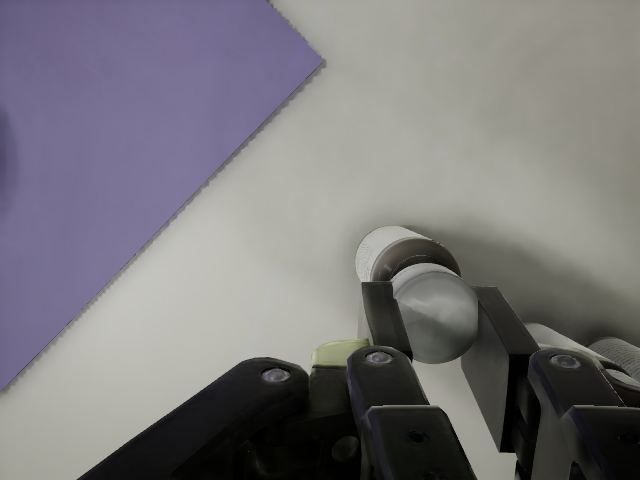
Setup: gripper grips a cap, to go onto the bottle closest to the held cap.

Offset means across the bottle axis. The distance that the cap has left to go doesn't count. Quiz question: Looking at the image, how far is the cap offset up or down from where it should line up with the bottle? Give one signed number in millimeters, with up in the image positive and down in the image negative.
-3.3 mm

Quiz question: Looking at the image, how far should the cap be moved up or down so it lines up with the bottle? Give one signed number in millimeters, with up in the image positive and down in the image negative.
+3.3 mm

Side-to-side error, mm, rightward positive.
-0.9 mm

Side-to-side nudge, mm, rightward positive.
0.9 mm
